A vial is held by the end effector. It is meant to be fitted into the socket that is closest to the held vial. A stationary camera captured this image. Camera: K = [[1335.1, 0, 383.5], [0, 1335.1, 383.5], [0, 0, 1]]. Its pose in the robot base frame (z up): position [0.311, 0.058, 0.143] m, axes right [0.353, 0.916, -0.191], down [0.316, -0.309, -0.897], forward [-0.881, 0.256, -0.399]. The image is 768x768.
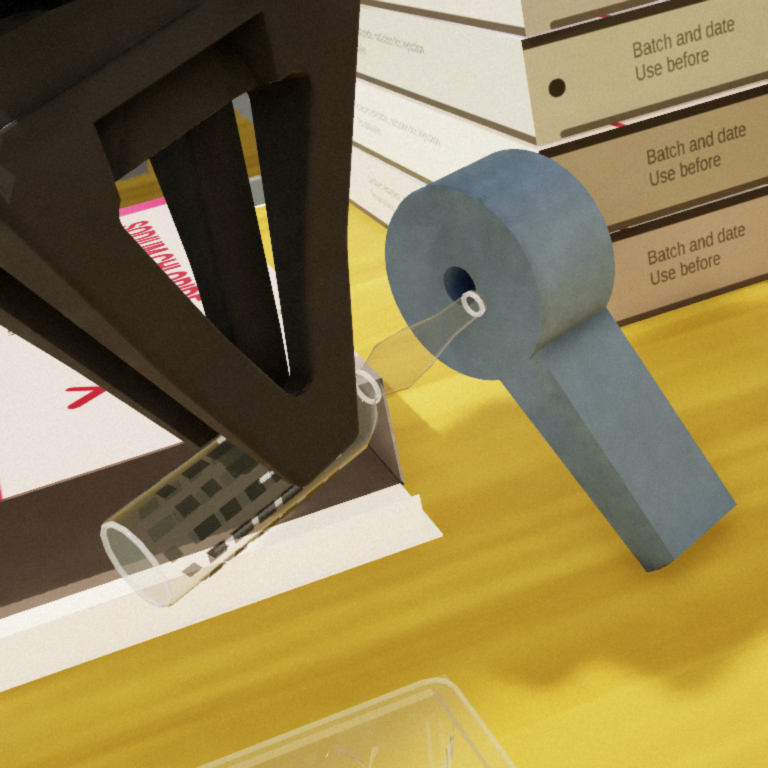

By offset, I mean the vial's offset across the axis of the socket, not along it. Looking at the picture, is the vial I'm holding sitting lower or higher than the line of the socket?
lower
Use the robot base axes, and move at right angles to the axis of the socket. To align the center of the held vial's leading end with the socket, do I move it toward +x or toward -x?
-x
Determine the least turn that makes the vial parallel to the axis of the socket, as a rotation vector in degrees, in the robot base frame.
[-7, -3, 1]
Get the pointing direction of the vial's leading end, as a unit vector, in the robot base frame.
[-0.39, 0.91, 0.13]
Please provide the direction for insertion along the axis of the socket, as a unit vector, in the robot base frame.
[-0.42, 0.91, 0.00]
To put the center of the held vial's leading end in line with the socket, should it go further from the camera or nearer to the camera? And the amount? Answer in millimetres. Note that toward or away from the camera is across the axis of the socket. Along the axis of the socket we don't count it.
further, 8.1 mm
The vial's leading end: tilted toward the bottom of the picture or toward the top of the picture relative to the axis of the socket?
up
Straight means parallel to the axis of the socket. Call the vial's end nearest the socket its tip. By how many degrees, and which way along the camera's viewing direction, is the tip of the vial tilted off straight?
5° toward the camera
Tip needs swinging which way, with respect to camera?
Away from the camera.
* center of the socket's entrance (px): [459, 286]
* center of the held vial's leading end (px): [483, 296]
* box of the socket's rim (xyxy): [443, 266, 475, 306]
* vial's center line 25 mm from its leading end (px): [393, 366]
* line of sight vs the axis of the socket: 48 degrees
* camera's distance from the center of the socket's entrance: 25.6 cm
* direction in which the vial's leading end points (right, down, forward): [0.67, -0.52, 0.52]
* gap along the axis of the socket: 3.4 mm
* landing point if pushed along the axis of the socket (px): [495, 289]
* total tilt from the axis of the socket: 8 degrees
